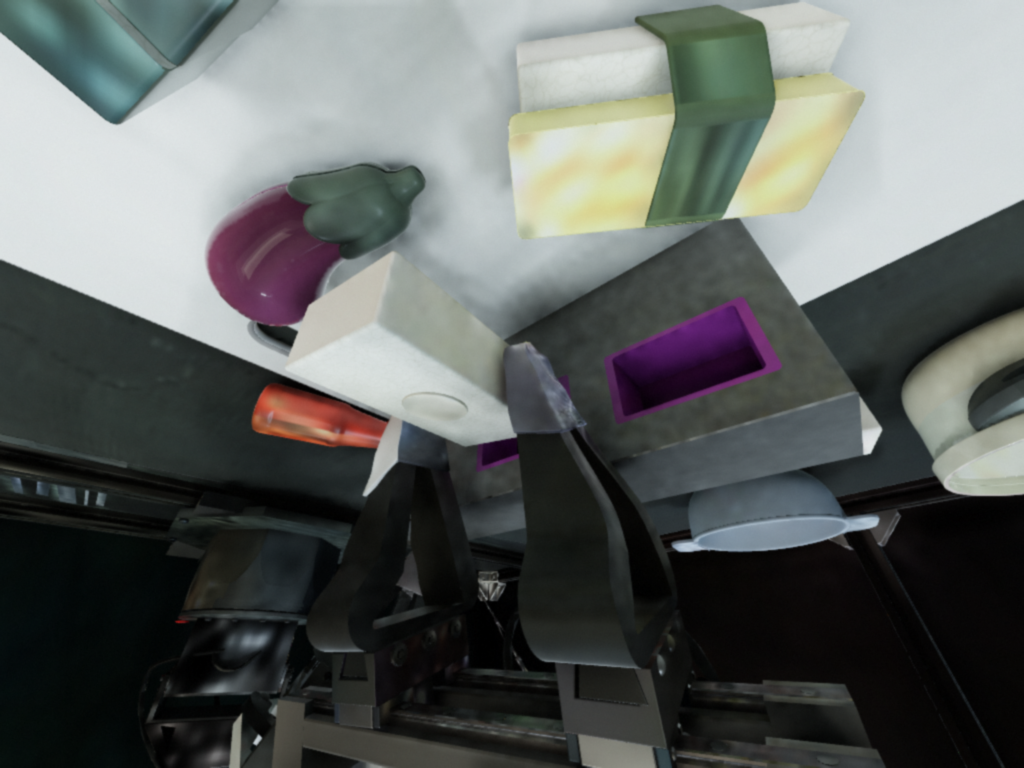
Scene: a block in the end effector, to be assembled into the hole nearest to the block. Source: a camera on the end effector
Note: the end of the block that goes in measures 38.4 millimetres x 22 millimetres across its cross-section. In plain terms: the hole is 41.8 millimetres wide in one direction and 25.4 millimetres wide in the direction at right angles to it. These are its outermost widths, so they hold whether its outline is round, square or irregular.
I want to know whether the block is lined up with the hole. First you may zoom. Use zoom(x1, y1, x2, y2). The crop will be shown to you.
zoom(300, 240, 640, 580)
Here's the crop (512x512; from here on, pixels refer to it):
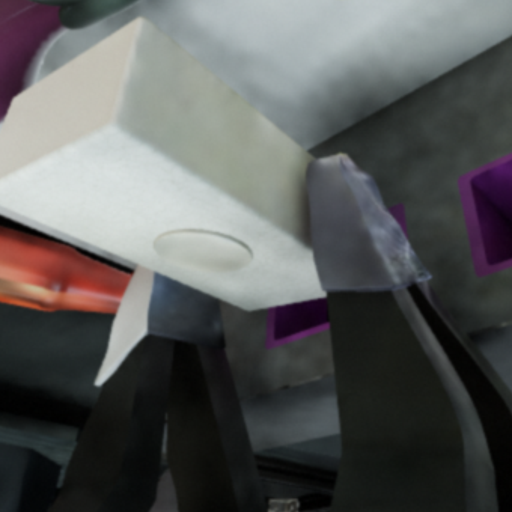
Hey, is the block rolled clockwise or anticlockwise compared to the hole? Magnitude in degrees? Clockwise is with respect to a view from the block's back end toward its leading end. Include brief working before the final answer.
Across its leading end, its midline runs from (306, 302) to (311, 222)
Matched to the hole, that would run from (311, 300) to (307, 224)
So it's rolled about 7° clockwise
=> clockwise, 7°
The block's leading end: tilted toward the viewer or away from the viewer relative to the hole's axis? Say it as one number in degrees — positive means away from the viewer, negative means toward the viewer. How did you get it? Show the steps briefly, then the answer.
Leading end at (309, 261)
50 mm back along its center line: (157, 170)
If it were straight, that would be at (149, 157)
The difference has a component of 11.9 px toward the viewer
At about 2.0 px/mm, that's 11.9 / 2.0 = 6.0 mm
Its back end leans asin(6.0 / 50) = 7° that way, so its leading end points away from the viewer
=> 7
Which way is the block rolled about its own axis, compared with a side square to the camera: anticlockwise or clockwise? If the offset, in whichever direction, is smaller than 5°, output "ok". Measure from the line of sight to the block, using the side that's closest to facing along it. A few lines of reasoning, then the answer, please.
Across its leading end, its midline runs from (306, 302) to (311, 222)
Square to the camera, that would run from (287, 298) to (331, 224)
So it's rolled about 35° anticlockwise
=> anticlockwise
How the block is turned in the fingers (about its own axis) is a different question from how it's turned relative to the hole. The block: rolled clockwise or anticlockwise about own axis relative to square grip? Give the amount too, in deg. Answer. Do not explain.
clockwise, 7°
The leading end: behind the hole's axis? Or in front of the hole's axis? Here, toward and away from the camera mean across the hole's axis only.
in front
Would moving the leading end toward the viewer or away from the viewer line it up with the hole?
away
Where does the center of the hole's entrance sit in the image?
(332, 277)
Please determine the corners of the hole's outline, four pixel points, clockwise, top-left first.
(277, 263), (394, 211), (402, 296), (273, 341)
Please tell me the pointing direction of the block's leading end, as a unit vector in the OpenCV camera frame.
[0.57, 0.40, 0.72]
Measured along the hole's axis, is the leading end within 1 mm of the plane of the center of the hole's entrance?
no
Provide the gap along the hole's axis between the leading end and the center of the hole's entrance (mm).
11.6 mm
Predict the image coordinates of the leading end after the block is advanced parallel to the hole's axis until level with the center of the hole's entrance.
(336, 278)
